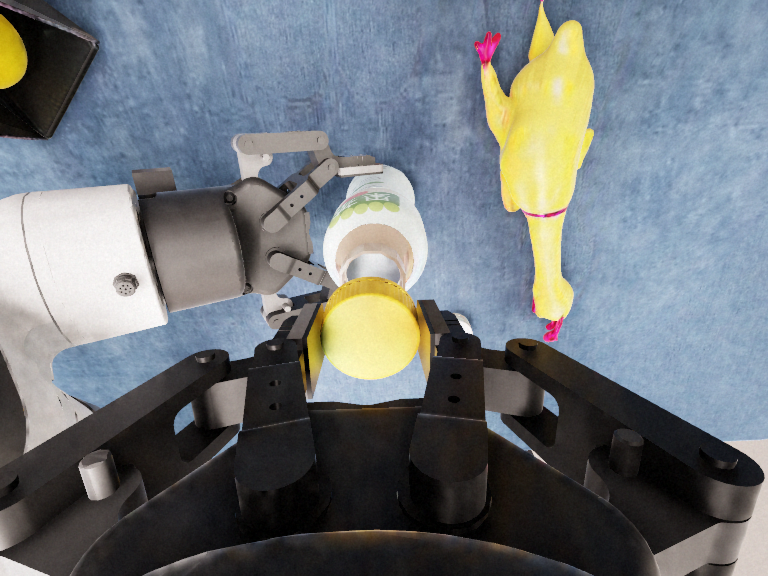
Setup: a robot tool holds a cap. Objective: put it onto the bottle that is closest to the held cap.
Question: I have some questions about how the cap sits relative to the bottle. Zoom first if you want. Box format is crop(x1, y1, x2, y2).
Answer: crop(300, 240, 460, 400)
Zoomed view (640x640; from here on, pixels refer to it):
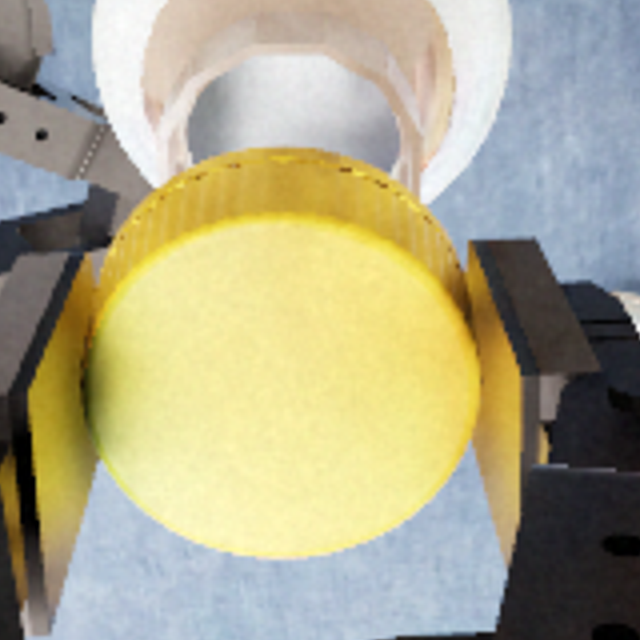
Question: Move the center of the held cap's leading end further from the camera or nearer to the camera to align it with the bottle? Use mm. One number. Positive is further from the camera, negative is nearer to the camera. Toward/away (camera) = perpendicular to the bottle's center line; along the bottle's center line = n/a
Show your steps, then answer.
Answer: Leading end at x=283, y=315, bottle at x=290, y=170
Gap along the axis ≈ 31.7 mm
Pushed straight on, it lands at x=288, y=193
Its miss has a component of 22.8 px further from the camera
Scale that way ≈ 7.38 px/mm
Offset = 22.8 / 7.38 = 3.1 mm
=> -3.1
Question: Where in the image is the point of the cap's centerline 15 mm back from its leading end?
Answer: x=281, y=389
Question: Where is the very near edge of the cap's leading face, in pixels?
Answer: x=290, y=143
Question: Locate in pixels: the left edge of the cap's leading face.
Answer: x=96, y=309
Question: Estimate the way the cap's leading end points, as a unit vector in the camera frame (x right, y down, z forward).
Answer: [-0.02, -0.40, 0.91]
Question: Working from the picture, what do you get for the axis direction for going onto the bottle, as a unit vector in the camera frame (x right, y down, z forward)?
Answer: [-0.01, -0.41, 0.91]
